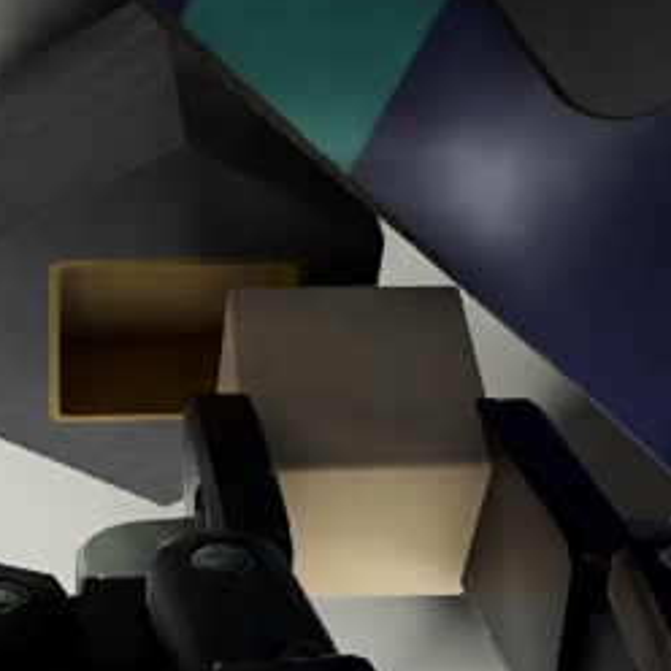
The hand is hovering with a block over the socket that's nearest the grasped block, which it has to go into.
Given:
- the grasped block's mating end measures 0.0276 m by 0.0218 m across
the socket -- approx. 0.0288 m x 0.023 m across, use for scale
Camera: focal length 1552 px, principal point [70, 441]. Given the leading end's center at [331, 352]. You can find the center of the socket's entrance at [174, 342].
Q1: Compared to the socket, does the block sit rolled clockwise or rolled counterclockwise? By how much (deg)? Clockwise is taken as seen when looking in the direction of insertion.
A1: 0°
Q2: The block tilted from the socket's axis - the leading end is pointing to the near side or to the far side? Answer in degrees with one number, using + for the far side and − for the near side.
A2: -6
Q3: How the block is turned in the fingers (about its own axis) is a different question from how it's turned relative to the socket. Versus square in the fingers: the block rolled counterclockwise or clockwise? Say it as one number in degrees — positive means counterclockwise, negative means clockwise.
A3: -1
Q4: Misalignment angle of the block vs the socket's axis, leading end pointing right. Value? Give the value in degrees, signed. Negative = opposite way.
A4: 1
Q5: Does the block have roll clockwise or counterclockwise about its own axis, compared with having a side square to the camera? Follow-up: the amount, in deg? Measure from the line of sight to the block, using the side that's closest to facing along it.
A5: clockwise, 16°
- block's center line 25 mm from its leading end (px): [364, 507]
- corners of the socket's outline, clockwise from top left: [57, 267], [298, 263], [281, 412], [59, 416]
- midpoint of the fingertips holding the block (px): [351, 475]
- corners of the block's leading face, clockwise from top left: [226, 284], [459, 281], [427, 415], [212, 417]
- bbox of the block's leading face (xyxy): [212, 281, 459, 417]
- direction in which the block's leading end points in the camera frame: [-0.03, -0.72, 0.70]
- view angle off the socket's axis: 37°
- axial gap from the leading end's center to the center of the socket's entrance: 5.9 mm
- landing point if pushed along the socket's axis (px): [324, 323]
